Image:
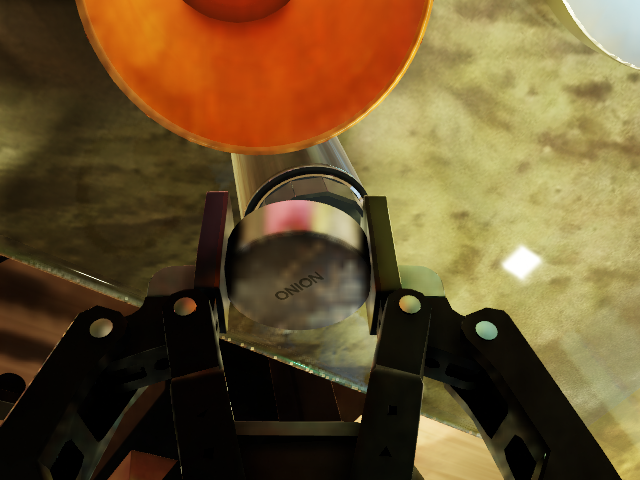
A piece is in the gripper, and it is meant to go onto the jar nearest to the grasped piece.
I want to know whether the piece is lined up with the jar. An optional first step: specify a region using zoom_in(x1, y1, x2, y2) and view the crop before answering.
zoom_in(150, 90, 440, 380)
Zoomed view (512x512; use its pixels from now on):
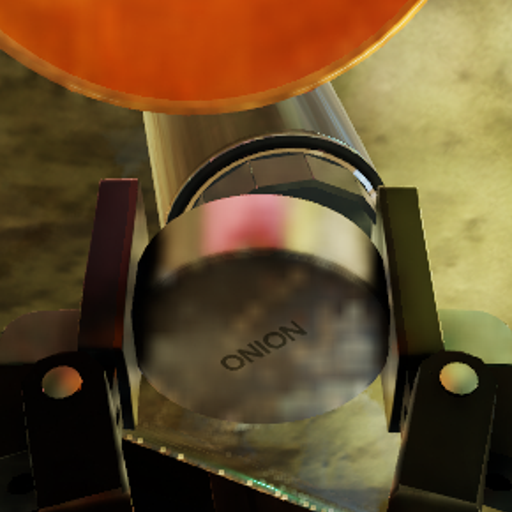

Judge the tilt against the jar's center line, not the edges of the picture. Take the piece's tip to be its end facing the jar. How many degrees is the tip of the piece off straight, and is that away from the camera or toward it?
6°, toward the camera

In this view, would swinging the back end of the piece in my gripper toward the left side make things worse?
Yes

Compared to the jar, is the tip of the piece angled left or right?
Right.

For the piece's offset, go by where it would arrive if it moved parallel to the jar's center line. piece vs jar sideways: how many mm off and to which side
5.9 mm, left

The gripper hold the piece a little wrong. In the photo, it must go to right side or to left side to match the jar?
Right side

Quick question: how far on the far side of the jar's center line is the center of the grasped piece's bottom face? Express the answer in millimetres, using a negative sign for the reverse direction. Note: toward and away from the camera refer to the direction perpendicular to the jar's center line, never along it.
-1.5

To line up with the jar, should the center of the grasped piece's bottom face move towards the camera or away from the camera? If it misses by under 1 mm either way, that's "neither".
Away

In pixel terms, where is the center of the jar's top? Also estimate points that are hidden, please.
x=291, y=270

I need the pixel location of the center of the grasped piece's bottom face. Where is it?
x=261, y=290

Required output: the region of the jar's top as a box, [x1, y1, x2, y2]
[186, 179, 391, 351]

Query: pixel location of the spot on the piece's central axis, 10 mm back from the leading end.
x=261, y=333

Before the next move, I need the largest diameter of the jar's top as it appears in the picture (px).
210 px

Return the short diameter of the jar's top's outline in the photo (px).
165 px

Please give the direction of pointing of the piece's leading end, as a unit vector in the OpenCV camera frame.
[-0.03, -0.69, 0.72]

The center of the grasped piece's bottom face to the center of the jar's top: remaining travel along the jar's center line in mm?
5.0 mm

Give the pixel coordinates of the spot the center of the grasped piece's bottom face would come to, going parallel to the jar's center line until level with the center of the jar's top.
x=257, y=274

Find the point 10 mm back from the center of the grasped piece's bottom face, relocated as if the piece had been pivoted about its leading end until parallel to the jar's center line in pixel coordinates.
x=271, y=327
